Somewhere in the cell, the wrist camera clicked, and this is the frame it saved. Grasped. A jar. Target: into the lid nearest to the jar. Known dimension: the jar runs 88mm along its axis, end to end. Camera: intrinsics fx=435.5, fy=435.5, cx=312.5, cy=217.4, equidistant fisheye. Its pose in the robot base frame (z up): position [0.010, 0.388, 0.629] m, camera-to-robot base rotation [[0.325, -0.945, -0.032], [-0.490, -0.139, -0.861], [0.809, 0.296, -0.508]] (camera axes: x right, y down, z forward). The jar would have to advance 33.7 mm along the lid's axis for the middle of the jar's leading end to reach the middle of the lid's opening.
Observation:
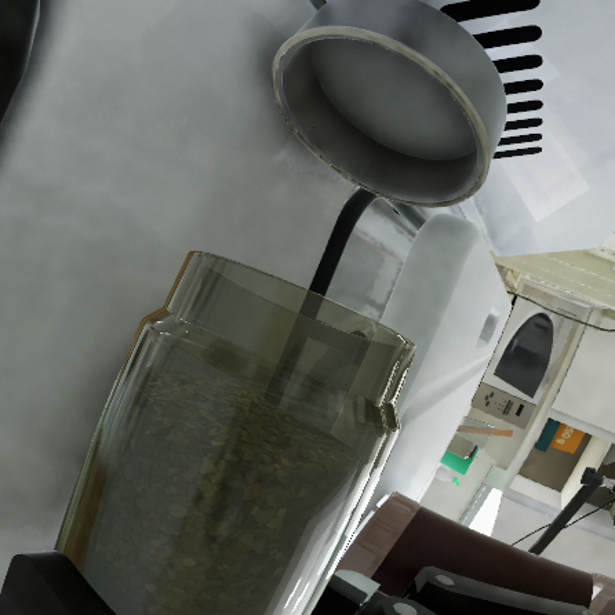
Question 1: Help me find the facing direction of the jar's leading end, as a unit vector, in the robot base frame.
[0.95, -0.31, -0.10]

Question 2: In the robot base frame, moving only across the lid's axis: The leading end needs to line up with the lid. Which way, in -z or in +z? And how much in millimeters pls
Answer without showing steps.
3.3 mm -z

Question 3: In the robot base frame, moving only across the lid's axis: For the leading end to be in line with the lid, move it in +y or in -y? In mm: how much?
4.8 mm +y

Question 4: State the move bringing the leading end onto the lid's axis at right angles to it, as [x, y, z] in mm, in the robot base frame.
[2.3, 4.8, -3.3]

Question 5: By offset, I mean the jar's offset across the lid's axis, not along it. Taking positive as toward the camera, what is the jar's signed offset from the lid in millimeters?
-3.0 mm

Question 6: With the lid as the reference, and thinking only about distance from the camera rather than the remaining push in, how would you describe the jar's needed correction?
Closer to the camera

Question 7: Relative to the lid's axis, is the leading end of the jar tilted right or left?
left

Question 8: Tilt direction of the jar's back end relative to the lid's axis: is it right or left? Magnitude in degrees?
9° right

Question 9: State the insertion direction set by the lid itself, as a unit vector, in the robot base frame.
[0.90, -0.43, 0.01]

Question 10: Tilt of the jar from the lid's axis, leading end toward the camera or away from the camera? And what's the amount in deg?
4° toward

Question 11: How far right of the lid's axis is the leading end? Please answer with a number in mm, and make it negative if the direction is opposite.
5.5

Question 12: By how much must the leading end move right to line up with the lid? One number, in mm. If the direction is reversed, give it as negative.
-5.5

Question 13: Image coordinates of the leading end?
(301, 303)

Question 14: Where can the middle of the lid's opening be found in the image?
(372, 130)

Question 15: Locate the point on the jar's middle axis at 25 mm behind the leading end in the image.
(242, 441)

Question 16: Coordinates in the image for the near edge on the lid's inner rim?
(409, 62)

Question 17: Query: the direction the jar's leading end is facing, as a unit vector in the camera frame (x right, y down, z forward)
[0.38, -0.88, 0.29]

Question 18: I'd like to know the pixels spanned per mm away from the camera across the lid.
3.0

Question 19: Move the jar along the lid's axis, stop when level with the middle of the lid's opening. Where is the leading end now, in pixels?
(393, 152)
